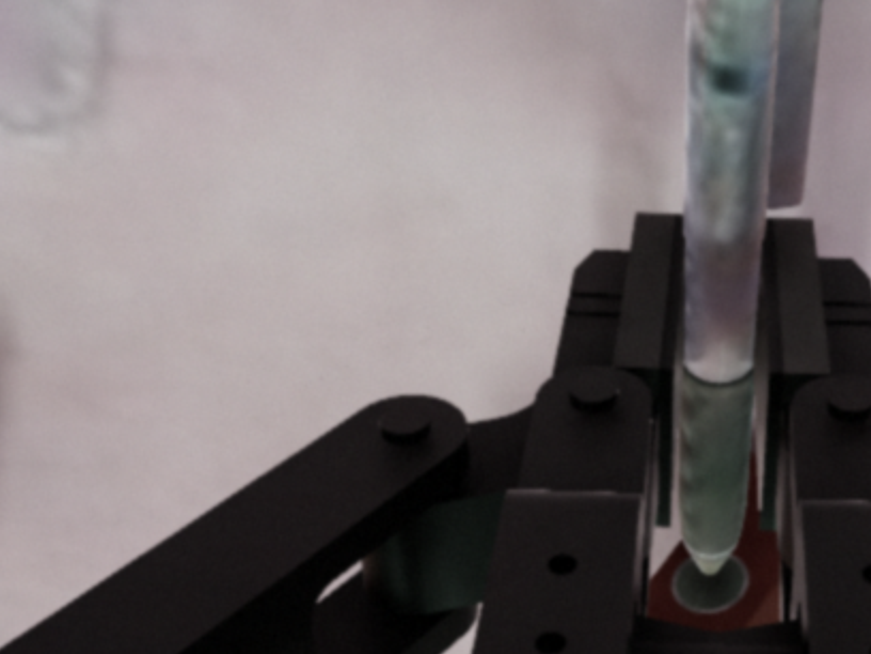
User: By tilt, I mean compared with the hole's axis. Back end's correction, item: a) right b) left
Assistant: b

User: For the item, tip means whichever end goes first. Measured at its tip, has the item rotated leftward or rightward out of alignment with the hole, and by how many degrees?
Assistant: Leftward, 7°

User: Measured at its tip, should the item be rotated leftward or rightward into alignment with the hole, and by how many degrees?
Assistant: Rightward, 7°

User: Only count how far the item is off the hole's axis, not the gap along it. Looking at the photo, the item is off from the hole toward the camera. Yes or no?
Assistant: Yes

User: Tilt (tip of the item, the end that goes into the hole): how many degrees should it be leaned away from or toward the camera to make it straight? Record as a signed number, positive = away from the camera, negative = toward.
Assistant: -9°

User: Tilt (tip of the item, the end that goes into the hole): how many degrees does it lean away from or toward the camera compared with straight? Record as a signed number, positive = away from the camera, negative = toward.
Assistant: 9°
